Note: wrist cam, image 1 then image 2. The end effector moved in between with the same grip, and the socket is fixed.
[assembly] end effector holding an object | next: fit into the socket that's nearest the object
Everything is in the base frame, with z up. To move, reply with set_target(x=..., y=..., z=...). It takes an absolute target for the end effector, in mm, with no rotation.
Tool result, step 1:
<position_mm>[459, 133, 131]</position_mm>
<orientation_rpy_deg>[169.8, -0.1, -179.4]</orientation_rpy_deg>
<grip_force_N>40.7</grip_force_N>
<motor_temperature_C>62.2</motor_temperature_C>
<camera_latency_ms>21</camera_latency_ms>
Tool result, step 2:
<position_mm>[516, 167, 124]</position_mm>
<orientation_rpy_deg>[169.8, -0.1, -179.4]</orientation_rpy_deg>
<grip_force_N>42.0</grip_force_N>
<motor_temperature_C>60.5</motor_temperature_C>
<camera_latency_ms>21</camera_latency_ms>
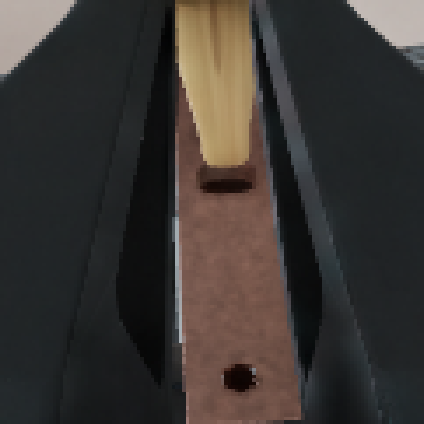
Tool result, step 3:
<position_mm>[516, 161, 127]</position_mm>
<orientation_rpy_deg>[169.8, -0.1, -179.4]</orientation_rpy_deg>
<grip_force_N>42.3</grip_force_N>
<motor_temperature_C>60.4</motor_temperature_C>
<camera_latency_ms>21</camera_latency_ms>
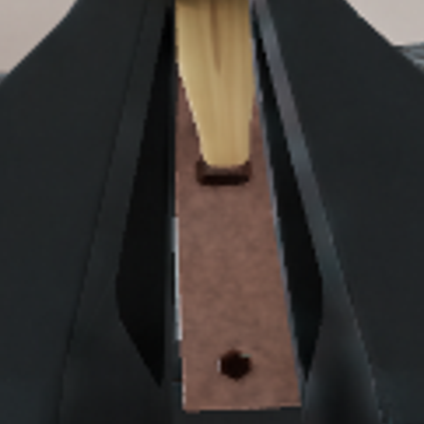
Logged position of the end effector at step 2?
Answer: [516, 167, 124]
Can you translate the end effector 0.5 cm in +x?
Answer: set_target(x=521, y=161, z=127)
